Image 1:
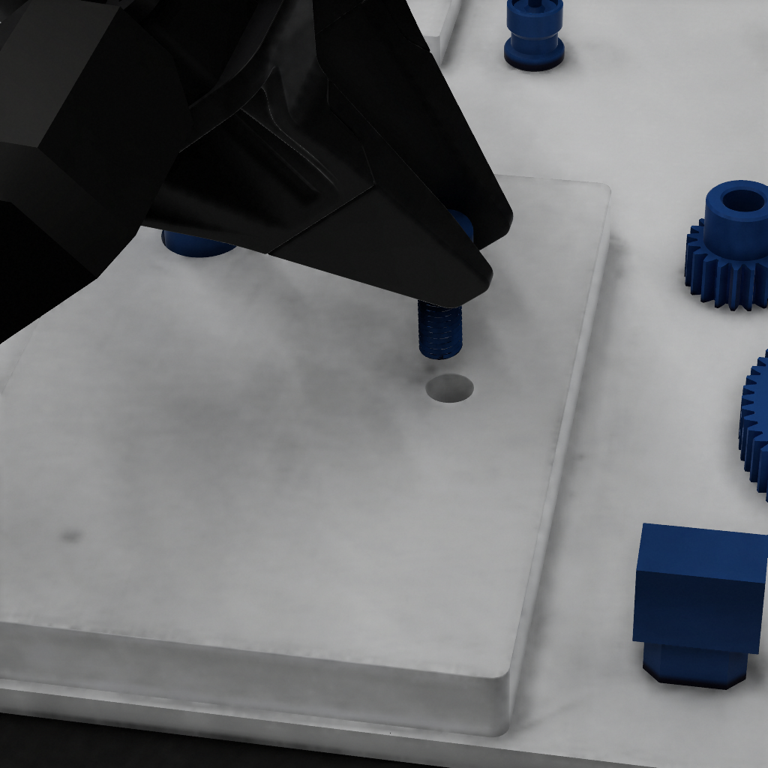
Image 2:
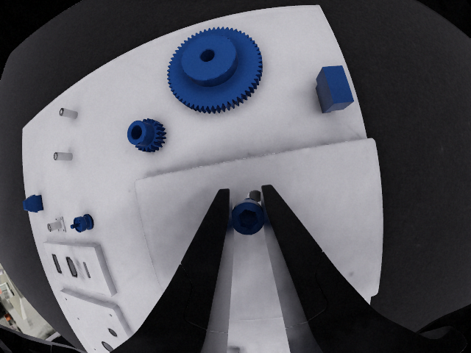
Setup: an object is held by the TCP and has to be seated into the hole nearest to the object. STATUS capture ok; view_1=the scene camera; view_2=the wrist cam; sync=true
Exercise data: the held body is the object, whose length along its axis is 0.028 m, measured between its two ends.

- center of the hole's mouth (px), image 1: (449, 387)
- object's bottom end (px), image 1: (440, 346)
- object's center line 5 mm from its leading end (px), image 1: (440, 326)
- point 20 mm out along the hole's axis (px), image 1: (448, 300)
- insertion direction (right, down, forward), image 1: [0.02, 0.79, 0.61]
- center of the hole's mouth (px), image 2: (255, 198)
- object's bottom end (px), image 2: (249, 205)
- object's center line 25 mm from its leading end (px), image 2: (247, 217)
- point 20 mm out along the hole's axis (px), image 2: (252, 205)
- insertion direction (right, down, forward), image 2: [0.15, -0.04, 0.99]
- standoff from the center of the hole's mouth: 7.0 mm
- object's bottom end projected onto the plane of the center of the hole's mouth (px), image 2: (250, 203)
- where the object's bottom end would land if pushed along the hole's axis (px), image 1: (441, 376)
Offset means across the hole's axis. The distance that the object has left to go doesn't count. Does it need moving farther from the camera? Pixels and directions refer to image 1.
No.
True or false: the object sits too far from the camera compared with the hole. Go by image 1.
True
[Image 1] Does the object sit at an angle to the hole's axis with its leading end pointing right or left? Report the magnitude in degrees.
right, 1 degree
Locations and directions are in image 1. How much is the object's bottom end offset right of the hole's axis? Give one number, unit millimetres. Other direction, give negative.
-1.6
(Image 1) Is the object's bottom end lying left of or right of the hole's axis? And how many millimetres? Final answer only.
left, 1.6 mm
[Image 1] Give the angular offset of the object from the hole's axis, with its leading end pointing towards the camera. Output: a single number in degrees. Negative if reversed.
-4
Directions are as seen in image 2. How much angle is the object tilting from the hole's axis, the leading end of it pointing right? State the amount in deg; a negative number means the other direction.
-4
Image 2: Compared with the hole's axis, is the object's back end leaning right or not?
yes
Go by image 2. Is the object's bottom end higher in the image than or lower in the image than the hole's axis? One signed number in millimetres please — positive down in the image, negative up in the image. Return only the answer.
2.7
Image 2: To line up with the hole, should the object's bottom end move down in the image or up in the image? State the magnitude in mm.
up, 2.7 mm
